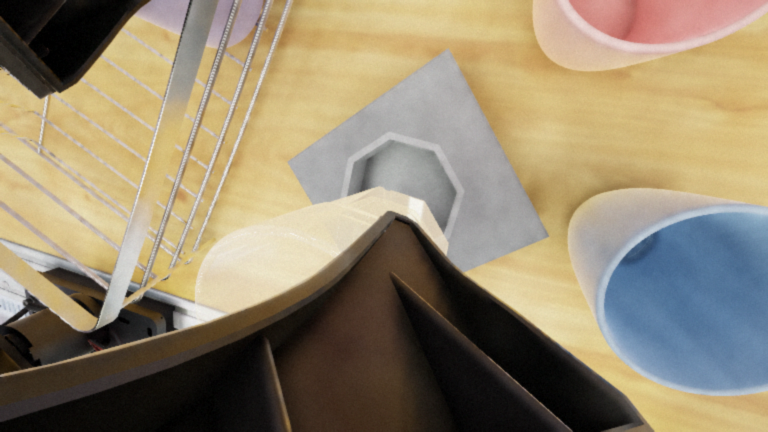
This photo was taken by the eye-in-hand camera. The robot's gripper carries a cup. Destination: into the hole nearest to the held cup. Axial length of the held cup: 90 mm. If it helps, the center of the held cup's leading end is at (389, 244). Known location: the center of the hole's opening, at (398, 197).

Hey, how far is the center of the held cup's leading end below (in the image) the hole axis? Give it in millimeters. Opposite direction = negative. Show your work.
Leading end at (389, 244), hole at (398, 197)
Gap along the axis ≈ 33.7 mm
Pushed straight in, it lands at (402, 227)
Its miss has a component of 29.4 px down in the image
Scale that way ≈ 1.48 px/mm
Offset = 29.4 / 1.48 = 19.9 mm
Final answer: +19.9
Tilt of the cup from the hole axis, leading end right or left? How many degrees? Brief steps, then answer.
Leading end at (389, 244)
10 mm back along its center line: (383, 251)
If it were straight, that would be at (384, 250)
The difference has a component of 1.4 px left
At about 1.79 px/mm, that's 1.4 / 1.79 = 0.8 mm
Its back end leans asin(0.8 / 10) = 5° that way, so its leading end points right
Final answer: 5° right
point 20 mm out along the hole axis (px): (390, 204)
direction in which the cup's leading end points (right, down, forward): [0.35, -0.30, 0.89]
